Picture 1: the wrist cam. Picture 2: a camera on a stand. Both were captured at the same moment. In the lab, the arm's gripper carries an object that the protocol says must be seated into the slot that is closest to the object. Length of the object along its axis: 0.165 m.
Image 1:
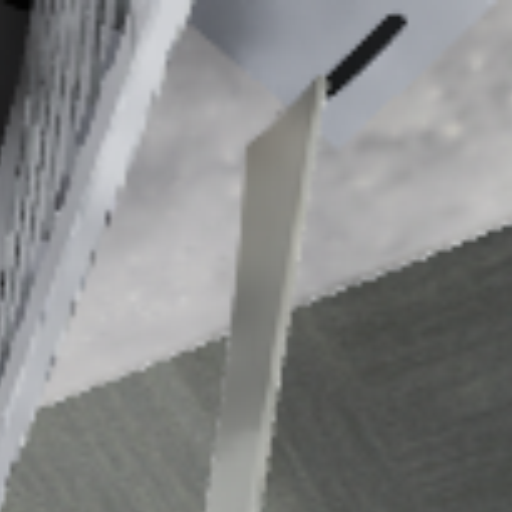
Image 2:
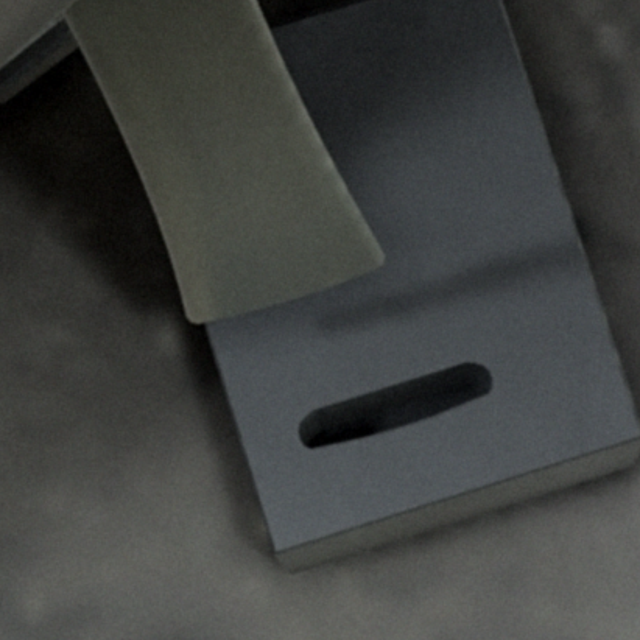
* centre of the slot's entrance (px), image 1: (361, 57)
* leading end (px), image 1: (286, 113)
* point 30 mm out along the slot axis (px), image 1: (353, 188)
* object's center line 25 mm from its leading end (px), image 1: (277, 233)
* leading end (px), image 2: (286, 287)
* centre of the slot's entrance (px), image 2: (395, 406)
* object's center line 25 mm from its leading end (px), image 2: (256, 224)
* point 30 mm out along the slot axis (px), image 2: (380, 341)
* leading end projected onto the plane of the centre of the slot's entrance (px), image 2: (301, 325)
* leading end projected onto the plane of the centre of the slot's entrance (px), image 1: (292, 47)
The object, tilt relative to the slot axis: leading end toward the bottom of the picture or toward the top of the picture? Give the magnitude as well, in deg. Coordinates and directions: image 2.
up, 1°
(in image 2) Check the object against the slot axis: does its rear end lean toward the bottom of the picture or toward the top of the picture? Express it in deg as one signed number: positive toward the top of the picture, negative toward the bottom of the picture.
-1
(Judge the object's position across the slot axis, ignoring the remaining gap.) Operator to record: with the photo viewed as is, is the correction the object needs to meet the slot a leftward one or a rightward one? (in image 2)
Rightward
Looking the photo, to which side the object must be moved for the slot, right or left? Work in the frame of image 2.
Right
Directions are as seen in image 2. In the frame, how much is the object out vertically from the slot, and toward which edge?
6.1 mm, toward the top edge
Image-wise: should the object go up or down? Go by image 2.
Down
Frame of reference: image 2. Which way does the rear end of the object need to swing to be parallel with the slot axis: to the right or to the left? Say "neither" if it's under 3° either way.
neither
